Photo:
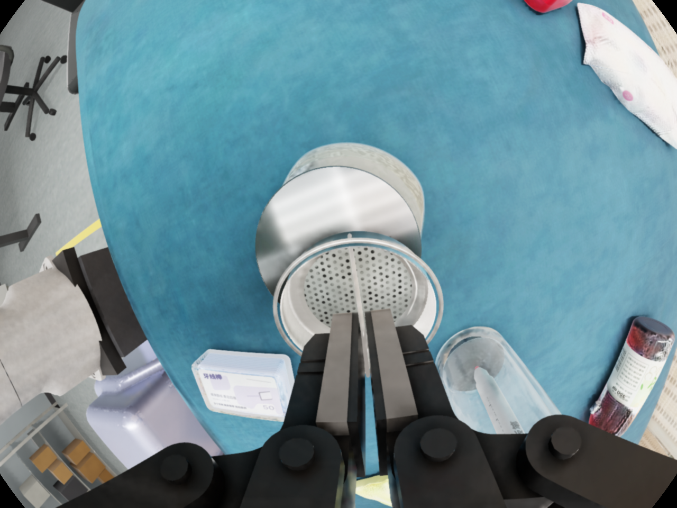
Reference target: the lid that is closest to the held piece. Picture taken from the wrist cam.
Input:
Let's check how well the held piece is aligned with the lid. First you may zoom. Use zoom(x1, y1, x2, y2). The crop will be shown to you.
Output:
zoom(120, 90, 470, 440)
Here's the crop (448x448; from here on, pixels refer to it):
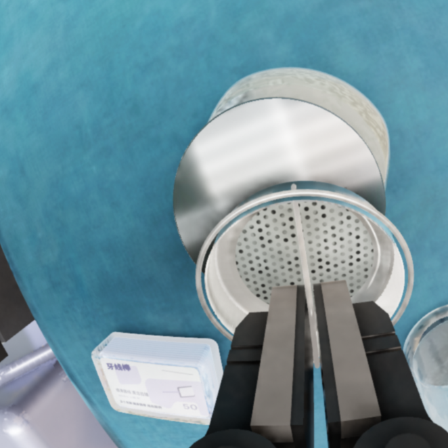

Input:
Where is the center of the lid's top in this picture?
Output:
[275, 208]

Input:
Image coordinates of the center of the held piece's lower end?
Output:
[304, 260]

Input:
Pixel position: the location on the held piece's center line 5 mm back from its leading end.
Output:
[304, 271]

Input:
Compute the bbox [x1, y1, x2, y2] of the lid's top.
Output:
[172, 96, 385, 306]

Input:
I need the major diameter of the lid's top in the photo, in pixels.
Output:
215

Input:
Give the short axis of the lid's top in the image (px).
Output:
207

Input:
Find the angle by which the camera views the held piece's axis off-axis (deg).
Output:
34

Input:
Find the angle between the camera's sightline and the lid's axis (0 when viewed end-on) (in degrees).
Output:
15

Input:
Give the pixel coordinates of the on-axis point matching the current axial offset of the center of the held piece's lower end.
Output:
[270, 220]

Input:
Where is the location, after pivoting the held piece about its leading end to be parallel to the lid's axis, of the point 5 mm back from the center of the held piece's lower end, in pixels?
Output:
[303, 267]

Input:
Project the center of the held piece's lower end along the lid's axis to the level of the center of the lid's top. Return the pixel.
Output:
[305, 244]

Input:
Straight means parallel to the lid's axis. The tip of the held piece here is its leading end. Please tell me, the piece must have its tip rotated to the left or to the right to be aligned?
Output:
To the right.

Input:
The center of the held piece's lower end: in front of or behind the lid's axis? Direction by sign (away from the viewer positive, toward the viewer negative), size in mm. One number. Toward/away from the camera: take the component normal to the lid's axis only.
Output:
8.4

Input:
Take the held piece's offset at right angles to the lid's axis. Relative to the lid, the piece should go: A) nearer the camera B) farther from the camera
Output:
A

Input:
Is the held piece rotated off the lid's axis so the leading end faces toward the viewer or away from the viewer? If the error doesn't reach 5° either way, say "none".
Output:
Toward

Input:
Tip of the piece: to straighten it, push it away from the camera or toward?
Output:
Away
